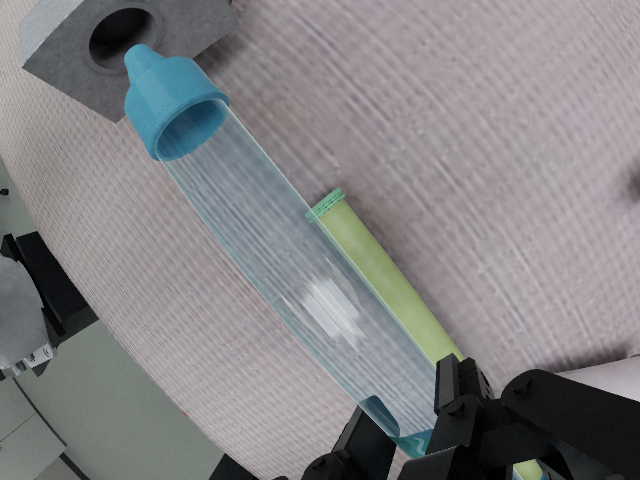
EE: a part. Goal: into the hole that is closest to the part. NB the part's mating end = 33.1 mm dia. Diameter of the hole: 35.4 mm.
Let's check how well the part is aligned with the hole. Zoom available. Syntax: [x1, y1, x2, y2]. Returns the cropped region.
[0, 0, 380, 380]
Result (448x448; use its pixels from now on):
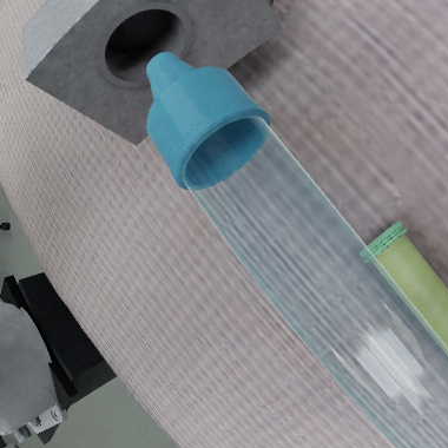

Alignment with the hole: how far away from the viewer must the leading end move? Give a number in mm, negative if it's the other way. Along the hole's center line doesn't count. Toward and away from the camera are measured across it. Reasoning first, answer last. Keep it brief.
Leading end at [159, 63], hole at [145, 46]
Gap along the axis ≈ 26.0 mm
Pushed straight in, it lands at [143, 31]
Its miss has a component of 15.1 px toward the viewer
Scale that way ≈ 1.88 px/mm
Offset = 15.1 / 1.88 = 8.0 mm
Final answer: 8.0

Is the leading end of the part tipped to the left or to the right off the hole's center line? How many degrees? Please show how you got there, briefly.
Leading end at [159, 63]
50 mm back along its center line: [229, 158]
If it were straight, that would be at [209, 156]
The difference has a component of 16.8 px to the right
At about 3.41 px/mm, that's 16.8 / 3.41 = 4.9 mm
Its rear end leans asin(4.9 / 50) = 6° that way, so its leading end points to the left
Final answer: 6° left

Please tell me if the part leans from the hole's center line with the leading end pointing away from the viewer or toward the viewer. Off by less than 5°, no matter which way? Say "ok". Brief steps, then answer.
Leading end at [159, 63]
50 mm back along its center line: [229, 158]
If it were straight, that would be at [209, 156]
The difference has a component of 13.9 px away from the viewer
At about 1.95 px/mm, that's 13.9 / 1.95 = 7.1 mm
Its rear end leans asin(7.1 / 50) = 8° that way, so its leading end points toward the viewer
Final answer: Toward
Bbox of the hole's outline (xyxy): [104, 9, 185, 81]
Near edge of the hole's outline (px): [130, 16]
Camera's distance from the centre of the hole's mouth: 17.7 cm
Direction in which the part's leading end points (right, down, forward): [-0.63, -0.78, -0.03]
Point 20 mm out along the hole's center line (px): [158, 71]
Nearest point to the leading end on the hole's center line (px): [162, 80]
